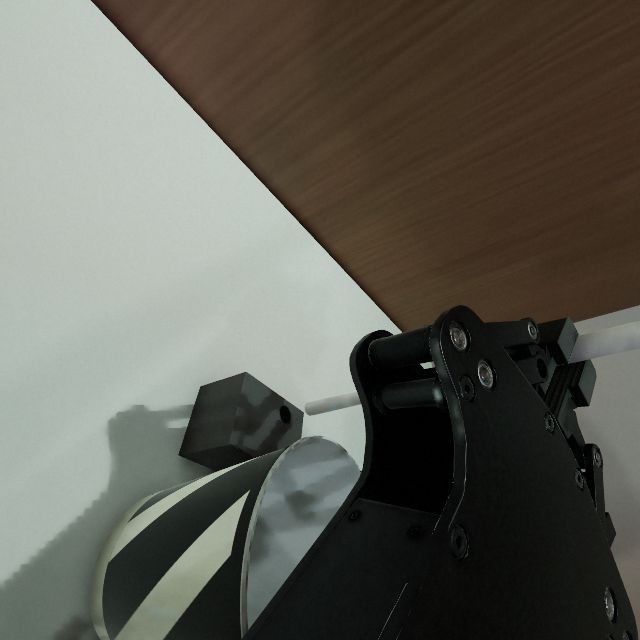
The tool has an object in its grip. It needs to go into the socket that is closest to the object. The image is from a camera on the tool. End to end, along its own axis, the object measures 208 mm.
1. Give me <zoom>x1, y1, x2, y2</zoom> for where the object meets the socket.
<zoom>250, 370, 360, 480</zoom>
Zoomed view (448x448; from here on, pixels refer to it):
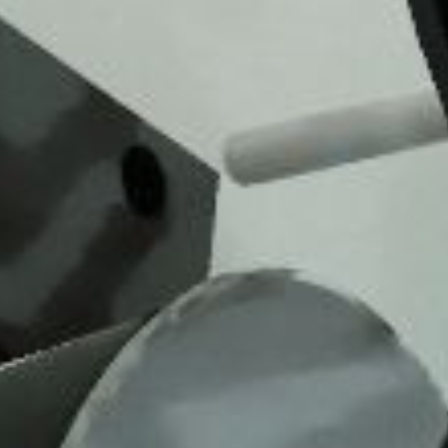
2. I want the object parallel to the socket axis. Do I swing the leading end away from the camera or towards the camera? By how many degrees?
15 degrees towards
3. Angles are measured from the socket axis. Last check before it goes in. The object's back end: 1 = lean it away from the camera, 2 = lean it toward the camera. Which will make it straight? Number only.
1
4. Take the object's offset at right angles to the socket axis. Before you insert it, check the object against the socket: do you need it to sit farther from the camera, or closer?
Farther
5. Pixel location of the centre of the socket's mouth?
(143, 181)
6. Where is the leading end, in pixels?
(241, 158)
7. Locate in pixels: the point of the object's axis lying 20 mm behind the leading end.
(343, 136)
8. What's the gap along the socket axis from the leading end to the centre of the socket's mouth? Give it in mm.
21 mm
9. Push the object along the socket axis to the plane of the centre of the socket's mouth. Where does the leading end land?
(122, 187)
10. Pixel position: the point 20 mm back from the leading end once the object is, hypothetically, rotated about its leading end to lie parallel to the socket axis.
(364, 129)
